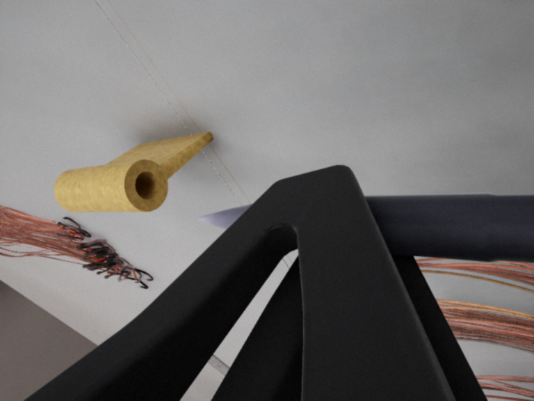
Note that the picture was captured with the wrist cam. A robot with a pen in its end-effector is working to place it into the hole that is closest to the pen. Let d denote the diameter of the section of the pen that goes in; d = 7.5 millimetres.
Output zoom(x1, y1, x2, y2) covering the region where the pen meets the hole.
zoom(40, 80, 280, 320)
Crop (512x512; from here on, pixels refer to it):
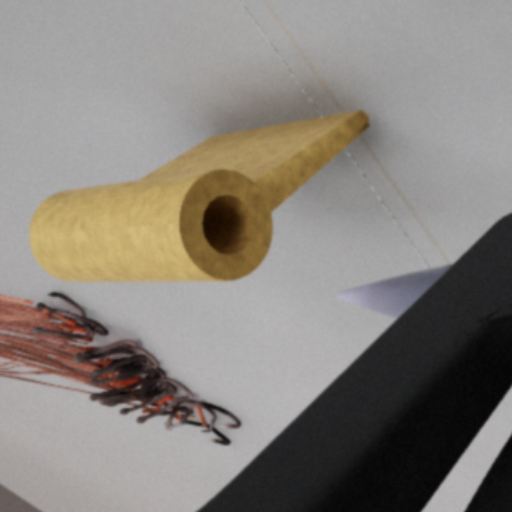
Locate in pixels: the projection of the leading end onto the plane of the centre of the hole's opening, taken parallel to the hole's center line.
x=173, y=294
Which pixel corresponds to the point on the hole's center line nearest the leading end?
x=393, y=212
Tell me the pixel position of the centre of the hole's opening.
x=228, y=224
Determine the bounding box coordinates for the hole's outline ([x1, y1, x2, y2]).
[202, 194, 253, 255]
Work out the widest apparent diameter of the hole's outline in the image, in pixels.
60 px
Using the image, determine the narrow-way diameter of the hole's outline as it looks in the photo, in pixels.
50 px
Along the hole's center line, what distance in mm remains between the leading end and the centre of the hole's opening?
31.1 mm
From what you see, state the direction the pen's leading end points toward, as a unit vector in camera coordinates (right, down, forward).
[-0.74, 0.01, 0.67]
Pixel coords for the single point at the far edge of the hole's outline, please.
x=253, y=224
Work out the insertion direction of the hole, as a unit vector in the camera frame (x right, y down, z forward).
[-0.80, 0.02, 0.60]
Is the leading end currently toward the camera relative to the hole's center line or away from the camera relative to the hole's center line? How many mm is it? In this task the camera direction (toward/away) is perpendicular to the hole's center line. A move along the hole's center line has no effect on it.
Toward, 8.9 mm
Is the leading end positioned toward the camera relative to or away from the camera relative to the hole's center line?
Toward
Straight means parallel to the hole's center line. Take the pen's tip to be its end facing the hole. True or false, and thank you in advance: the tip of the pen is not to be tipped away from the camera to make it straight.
True
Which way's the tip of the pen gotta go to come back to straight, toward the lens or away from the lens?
Toward
